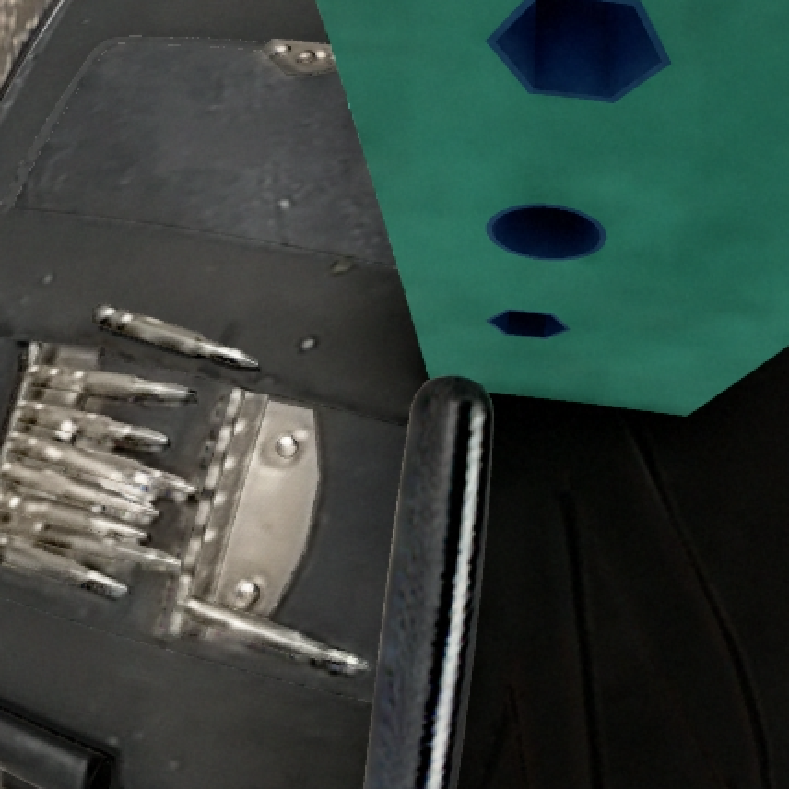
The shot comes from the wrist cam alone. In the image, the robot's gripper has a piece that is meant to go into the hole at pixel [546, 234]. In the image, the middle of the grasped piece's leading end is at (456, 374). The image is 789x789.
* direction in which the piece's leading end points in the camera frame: [0.10, -0.99, -0.04]
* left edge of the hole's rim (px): (491, 229)
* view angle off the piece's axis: 80 deg
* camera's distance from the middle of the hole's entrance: 5.7 cm
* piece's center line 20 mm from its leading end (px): (423, 677)
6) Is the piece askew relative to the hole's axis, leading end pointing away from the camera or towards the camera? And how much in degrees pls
towards, 5 deg
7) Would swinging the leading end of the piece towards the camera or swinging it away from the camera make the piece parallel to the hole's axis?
away
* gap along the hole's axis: 15.8 mm
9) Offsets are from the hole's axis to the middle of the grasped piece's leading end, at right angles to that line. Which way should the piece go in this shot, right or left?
It should go right.
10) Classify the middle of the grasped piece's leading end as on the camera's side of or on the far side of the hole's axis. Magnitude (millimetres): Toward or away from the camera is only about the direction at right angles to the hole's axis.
camera's side, 9.4 mm
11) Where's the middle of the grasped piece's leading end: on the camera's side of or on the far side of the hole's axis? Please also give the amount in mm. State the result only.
camera's side, 9.4 mm
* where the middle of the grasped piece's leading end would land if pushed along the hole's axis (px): (476, 169)
